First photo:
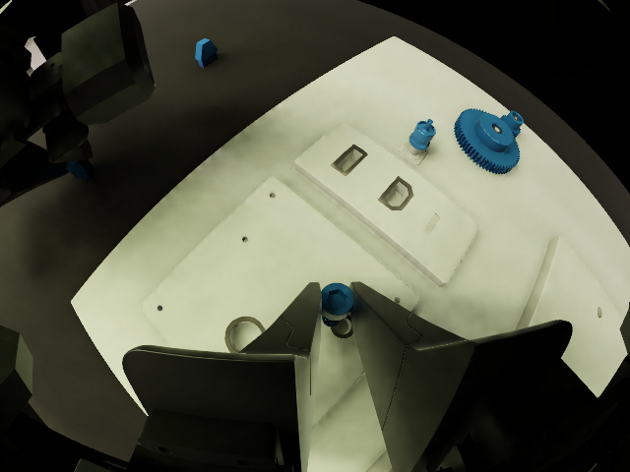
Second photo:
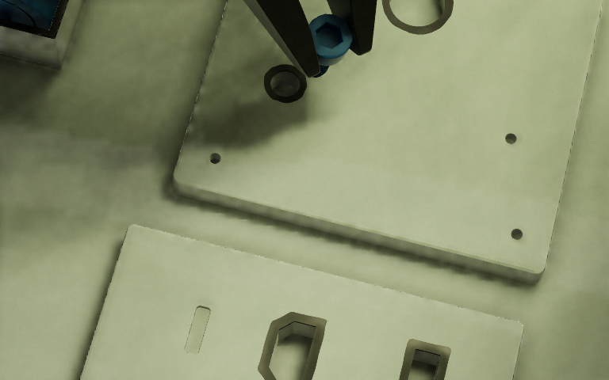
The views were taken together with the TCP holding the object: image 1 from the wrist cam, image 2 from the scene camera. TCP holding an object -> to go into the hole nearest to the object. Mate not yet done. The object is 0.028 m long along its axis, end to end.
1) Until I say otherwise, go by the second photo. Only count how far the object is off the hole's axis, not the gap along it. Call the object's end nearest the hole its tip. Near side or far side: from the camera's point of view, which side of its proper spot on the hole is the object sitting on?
Far side

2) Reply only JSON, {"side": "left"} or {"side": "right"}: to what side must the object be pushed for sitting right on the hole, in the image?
{"side": "left"}

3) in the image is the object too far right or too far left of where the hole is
too far right

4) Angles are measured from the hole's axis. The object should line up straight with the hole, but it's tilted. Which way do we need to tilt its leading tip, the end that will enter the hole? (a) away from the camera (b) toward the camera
b

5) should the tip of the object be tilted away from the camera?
no

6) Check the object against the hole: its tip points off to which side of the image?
Left

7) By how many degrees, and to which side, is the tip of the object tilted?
7° to the left
